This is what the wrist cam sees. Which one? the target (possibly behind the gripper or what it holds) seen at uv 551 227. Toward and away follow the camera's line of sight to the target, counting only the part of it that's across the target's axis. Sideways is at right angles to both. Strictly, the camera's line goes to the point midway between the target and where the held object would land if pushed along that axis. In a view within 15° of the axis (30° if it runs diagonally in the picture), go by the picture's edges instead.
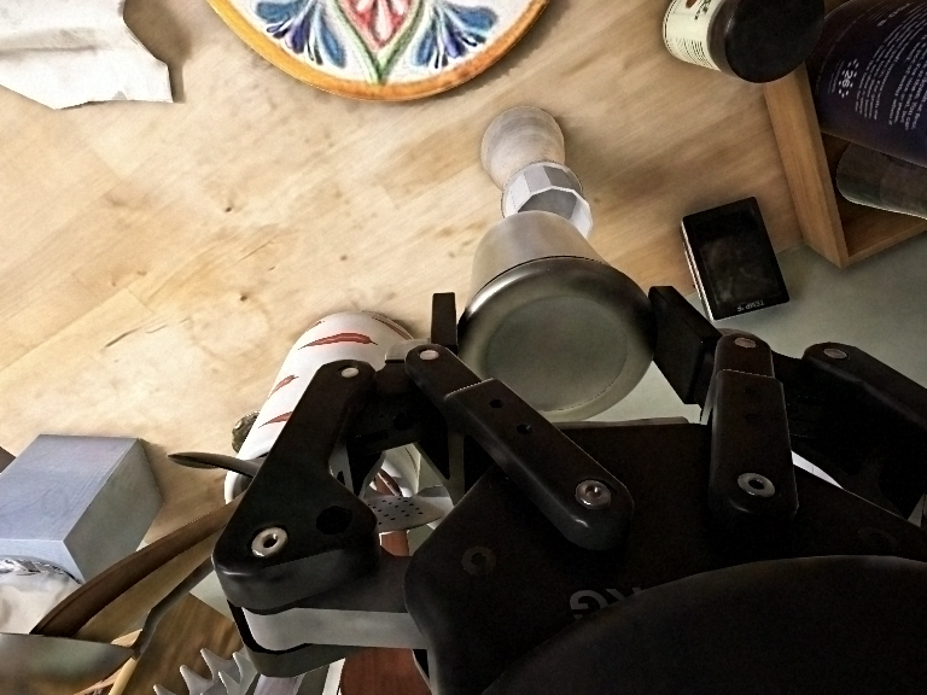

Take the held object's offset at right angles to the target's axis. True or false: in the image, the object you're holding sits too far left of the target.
True
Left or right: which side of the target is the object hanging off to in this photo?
left
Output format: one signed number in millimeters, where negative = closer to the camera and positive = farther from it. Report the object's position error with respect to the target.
-11.8
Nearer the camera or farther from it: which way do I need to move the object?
Farther from it.
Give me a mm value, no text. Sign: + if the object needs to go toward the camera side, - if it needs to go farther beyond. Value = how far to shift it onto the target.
-11.8
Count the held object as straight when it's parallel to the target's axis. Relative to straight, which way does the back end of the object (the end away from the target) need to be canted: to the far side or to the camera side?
Camera side
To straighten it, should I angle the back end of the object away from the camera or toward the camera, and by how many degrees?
Toward the camera, 3.0 degrees
